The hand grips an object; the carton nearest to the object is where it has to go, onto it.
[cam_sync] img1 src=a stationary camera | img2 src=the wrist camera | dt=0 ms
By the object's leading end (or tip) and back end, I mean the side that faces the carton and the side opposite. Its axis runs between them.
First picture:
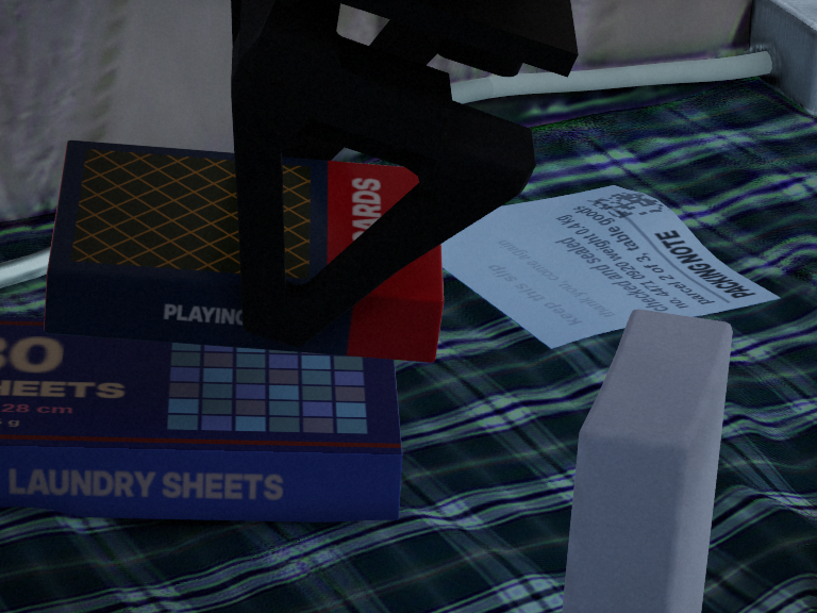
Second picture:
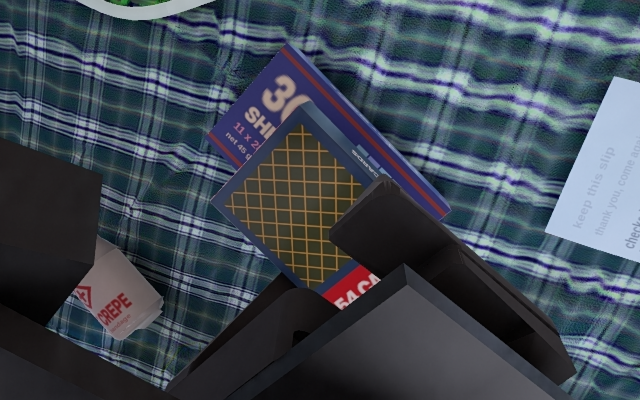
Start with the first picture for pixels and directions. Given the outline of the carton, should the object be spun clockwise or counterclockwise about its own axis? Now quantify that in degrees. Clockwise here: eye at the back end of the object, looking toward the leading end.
counterclockwise, 1°
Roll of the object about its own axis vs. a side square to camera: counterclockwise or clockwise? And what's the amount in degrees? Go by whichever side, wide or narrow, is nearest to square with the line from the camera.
counterclockwise, 1°
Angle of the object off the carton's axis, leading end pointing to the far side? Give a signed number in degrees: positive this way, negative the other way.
7
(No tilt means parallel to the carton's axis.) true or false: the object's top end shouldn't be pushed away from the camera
false
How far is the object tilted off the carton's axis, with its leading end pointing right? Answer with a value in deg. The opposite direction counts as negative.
-3
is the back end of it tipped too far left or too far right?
right
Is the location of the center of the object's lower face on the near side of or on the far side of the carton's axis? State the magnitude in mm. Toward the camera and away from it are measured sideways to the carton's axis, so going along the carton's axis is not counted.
near side, 3 mm
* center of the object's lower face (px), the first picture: [243, 280]
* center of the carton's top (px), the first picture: [159, 381]
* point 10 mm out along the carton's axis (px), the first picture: [160, 344]
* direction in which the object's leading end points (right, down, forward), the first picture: [-0.10, 0.83, 0.54]
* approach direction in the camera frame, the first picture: [-0.05, 0.89, 0.45]
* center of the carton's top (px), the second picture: [322, 173]
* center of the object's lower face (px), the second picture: [337, 218]
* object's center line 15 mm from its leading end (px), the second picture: [329, 231]
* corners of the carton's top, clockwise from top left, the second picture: [286, 40], [452, 210], [355, 293], [202, 138]
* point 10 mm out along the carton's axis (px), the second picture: [318, 176]
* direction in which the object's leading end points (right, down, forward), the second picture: [0.24, -0.33, 0.91]
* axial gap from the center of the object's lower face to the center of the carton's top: 29 mm
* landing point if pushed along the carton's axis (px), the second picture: [345, 203]
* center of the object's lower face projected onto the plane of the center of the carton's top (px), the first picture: [240, 388]
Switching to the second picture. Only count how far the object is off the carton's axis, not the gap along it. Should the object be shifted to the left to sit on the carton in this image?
Yes
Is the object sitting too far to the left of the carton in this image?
No
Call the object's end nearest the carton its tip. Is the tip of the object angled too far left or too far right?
Too far right
